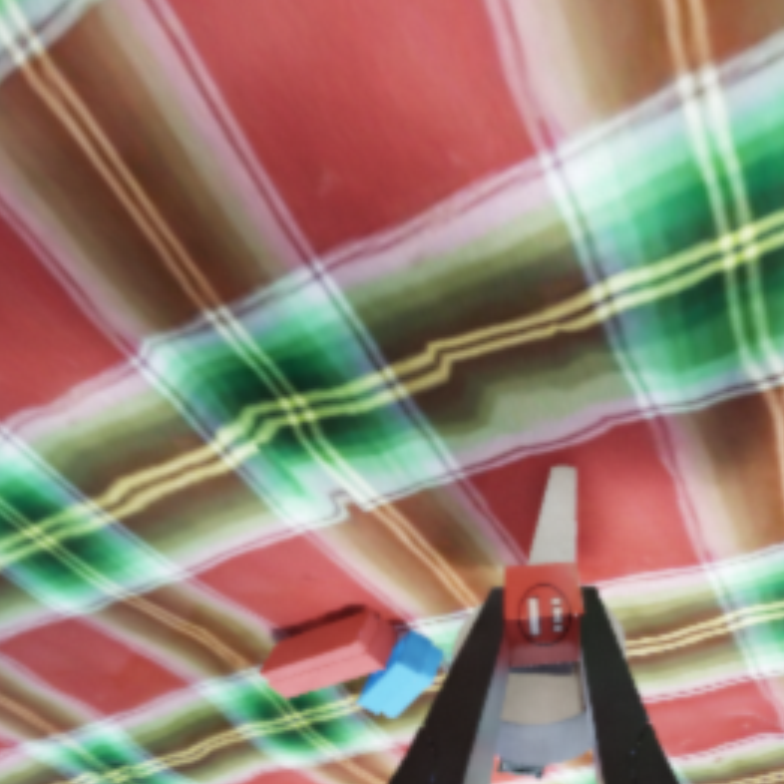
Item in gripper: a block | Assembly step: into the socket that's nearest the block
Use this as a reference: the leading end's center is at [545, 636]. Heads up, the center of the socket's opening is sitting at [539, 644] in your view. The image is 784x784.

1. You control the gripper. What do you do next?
Twist the block 9° clockwise, as seen from its rear end. Move the block 1.6 mm to the left and 2.0 mm away from the viewer. Then guide it straight in.
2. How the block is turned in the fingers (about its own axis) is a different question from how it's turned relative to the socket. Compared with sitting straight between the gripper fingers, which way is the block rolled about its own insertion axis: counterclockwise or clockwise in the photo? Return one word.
counterclockwise
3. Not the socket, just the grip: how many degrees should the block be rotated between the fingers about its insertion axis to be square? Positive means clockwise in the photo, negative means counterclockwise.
6°
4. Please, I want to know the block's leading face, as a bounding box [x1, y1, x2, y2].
[509, 607, 584, 668]
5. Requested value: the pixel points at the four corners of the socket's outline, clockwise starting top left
[509, 617], [576, 619], [572, 675], [498, 672]
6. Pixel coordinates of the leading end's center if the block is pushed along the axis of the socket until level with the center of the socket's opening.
[546, 650]
